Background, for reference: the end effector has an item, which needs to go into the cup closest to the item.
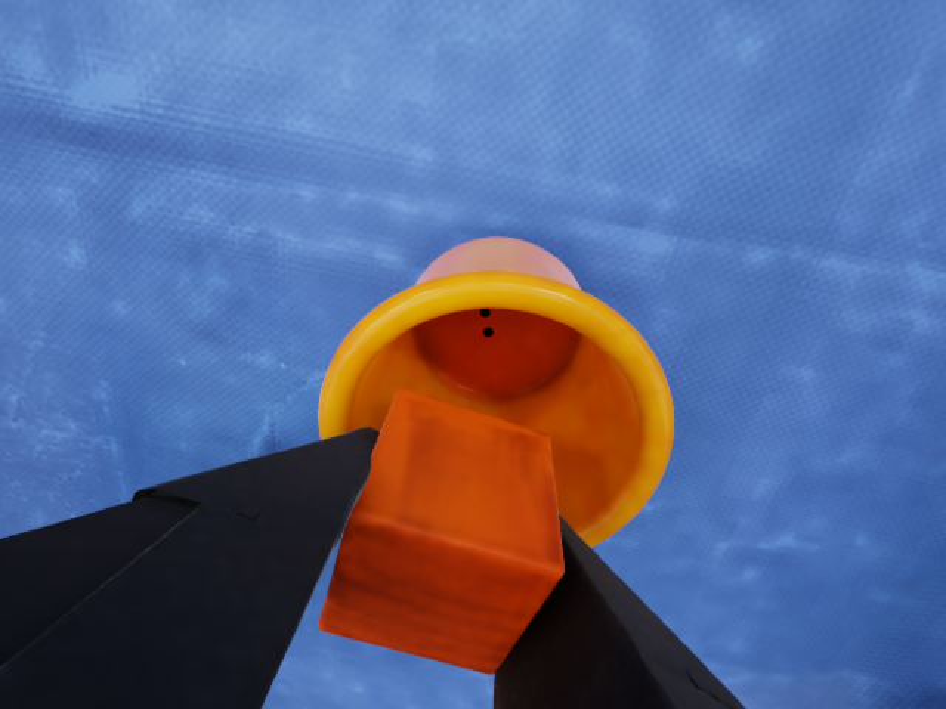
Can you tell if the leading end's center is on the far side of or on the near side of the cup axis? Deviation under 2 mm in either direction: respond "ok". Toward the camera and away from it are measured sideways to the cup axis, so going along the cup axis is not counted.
far side
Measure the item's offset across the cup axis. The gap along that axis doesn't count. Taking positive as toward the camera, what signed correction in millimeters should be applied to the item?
+3.3 mm
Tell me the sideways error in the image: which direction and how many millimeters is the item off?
Left, 6.5 mm
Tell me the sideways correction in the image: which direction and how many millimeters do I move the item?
Right, 6.5 mm
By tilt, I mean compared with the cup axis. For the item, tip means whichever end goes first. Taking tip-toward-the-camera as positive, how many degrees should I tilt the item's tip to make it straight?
-4 degrees
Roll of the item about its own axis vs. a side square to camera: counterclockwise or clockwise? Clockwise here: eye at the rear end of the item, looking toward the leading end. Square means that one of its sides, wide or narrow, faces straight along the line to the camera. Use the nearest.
clockwise
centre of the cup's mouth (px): (493, 448)
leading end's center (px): (453, 463)
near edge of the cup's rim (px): (513, 308)
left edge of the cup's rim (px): (346, 430)
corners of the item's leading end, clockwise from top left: (398, 384), (551, 432), (499, 530), (366, 492)
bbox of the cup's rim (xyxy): [347, 309, 647, 555]
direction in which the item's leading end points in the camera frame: [0.07, -0.49, 0.87]
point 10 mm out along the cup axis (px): (491, 489)
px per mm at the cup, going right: 5.9
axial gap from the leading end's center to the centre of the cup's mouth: 1.2 mm
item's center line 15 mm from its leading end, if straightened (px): (441, 532)
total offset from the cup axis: 7.3 mm
